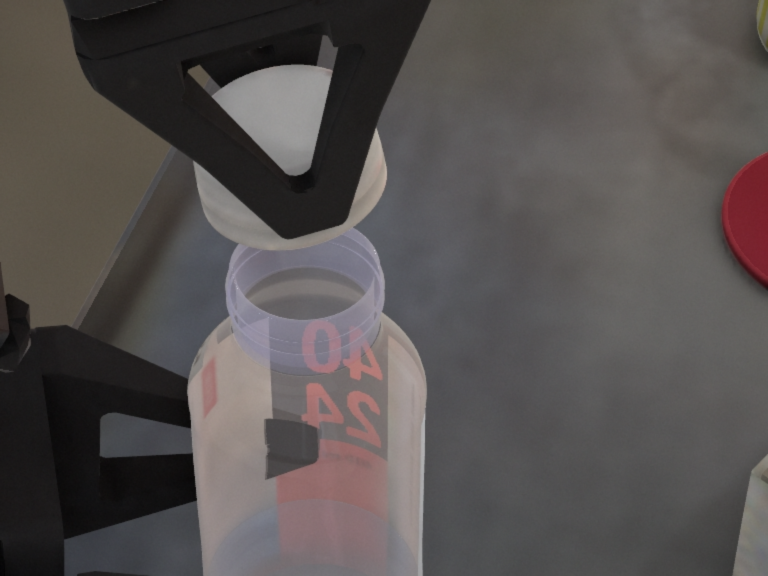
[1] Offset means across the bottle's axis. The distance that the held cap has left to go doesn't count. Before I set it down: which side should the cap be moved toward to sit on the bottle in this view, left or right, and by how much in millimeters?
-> Right, 1.7 millimeters
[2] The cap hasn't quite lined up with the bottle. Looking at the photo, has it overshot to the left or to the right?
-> It has overshot to the left.
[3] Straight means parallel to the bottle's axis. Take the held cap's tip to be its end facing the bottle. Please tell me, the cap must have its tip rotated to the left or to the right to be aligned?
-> To the left.
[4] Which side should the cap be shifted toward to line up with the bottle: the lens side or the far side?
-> the lens side
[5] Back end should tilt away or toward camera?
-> toward
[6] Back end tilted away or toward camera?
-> away
